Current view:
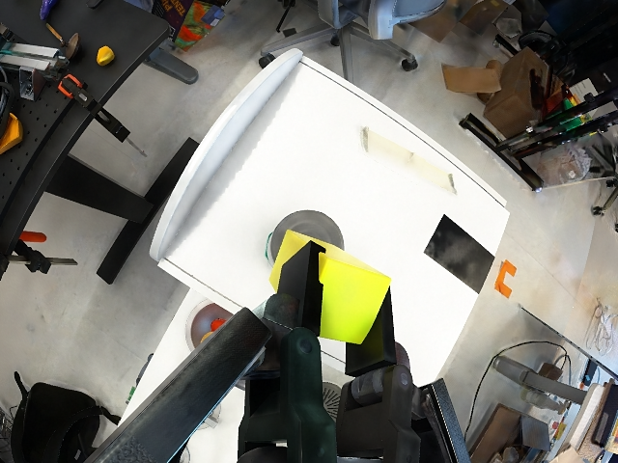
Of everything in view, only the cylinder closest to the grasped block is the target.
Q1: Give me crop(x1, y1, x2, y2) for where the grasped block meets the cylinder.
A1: crop(160, 160, 360, 360)
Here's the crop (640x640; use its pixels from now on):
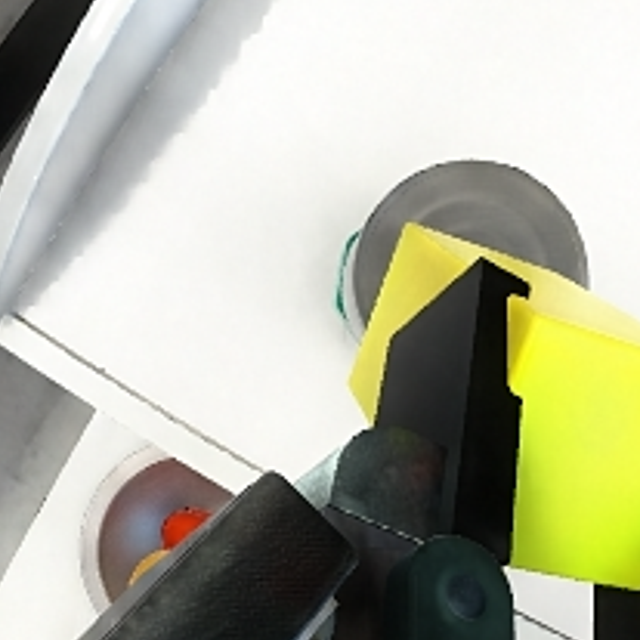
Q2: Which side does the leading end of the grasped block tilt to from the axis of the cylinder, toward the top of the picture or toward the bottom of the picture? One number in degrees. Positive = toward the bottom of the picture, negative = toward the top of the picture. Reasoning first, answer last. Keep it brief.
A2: Leading end at (453, 328)
50 mm back along its center line: (566, 436)
If it were straight, that would be at (512, 334)
The difference has a component of 104.4 px toward the bottom of the picture
At about 8.19 px/mm, that's 104.4 / 8.19 = 12.7 mm
Its back end leans asin(12.7 / 50) = 15° that way, so its leading end points toward the top of the picture
So: -15
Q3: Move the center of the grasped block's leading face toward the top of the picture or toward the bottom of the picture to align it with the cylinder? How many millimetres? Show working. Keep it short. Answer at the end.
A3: Leading end at (453, 328), cylinder at (470, 282)
Gap along the axis ≈ 8.8 mm
Pushed straight on, it lands at (446, 327)
Its miss has a component of 45.5 px toward the bottom of the picture
Scale that way ≈ 5.63 px/mm
Offset = 45.5 / 5.63 = 8.1 mm
So: Up, 8.1 mm
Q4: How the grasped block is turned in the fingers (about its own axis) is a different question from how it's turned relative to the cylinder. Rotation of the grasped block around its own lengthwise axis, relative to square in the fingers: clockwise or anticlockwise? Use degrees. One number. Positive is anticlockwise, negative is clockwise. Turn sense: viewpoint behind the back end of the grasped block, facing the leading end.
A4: +10
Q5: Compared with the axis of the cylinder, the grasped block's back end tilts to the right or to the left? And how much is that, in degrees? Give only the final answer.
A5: Right, 8 degrees
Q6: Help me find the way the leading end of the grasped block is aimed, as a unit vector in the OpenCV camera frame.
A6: [-0.30, -0.18, 0.94]
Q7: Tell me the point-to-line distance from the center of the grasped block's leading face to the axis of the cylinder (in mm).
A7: 9.1 mm
